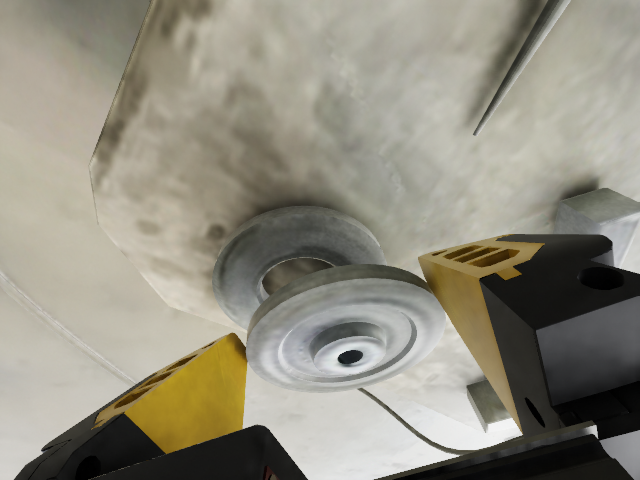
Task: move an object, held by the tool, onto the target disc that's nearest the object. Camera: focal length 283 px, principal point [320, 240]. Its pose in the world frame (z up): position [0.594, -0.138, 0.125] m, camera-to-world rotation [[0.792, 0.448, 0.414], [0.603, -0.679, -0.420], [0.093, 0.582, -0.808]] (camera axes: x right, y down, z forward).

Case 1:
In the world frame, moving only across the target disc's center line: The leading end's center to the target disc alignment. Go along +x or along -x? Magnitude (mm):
19.2 mm -x
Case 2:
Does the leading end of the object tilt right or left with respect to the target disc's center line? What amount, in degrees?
2° left
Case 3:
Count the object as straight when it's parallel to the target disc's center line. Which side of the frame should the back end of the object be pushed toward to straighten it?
Left
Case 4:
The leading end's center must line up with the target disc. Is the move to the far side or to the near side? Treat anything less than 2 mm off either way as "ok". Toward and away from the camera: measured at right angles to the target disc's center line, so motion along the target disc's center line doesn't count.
Near side
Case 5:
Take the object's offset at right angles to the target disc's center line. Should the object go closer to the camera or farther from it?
Closer
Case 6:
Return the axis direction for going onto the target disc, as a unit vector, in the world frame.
[0.00, 0.00, -1.00]
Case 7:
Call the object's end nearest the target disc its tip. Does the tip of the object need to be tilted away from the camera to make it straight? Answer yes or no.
yes
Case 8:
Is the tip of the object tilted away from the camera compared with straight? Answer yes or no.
no
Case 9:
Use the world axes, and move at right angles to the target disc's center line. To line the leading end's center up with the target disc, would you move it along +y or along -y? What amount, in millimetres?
7.8 mm -y
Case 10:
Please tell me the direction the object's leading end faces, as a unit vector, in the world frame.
[-0.06, 0.02, -1.00]
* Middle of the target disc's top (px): [303, 292]
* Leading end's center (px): [344, 333]
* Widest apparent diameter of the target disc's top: 167 px
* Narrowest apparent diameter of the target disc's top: 118 px
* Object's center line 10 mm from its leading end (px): [348, 351]
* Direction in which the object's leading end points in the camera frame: [-0.13, -0.62, 0.77]
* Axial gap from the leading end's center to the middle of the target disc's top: 24.9 mm
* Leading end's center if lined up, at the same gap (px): [305, 329]
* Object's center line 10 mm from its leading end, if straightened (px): [348, 350]
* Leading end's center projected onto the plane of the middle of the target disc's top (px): [337, 296]
